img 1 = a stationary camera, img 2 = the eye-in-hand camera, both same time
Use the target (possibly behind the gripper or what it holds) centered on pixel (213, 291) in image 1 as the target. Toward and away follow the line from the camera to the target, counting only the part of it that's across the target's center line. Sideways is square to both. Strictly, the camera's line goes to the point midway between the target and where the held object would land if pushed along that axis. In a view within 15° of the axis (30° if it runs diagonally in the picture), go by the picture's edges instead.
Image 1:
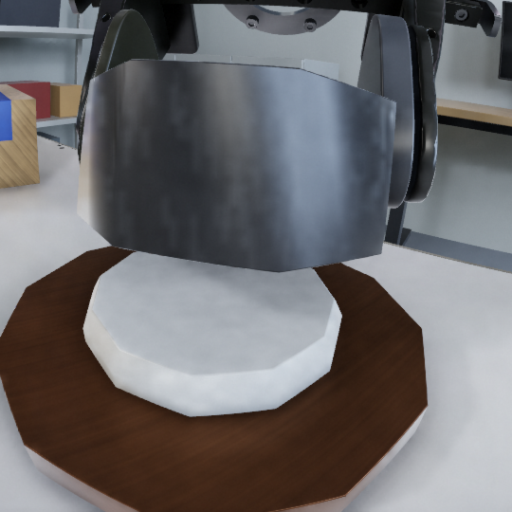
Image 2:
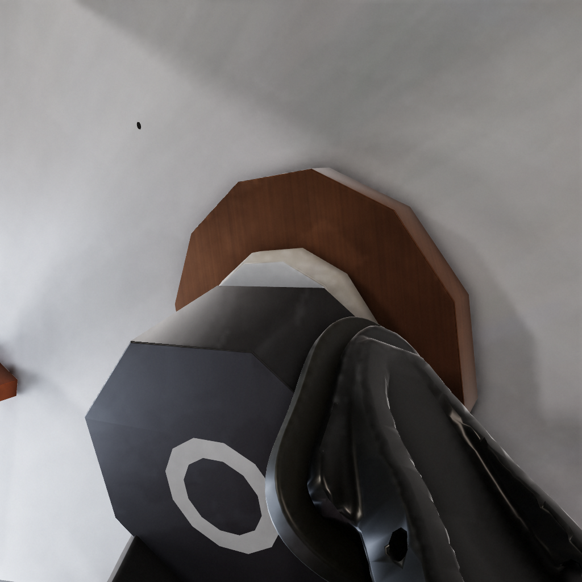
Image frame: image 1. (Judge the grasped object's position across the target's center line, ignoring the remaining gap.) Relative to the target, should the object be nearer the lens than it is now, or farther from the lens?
Nearer
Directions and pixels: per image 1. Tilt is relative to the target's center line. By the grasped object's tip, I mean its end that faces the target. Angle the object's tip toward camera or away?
away
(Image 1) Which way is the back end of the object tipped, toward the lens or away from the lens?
Away from the lens
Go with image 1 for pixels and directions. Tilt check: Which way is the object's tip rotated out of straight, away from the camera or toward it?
The tip is rotated 13° toward the camera.
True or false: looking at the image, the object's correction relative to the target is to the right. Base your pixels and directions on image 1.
False
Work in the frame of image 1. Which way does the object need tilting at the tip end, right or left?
Right
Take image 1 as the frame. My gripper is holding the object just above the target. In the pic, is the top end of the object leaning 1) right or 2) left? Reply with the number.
1
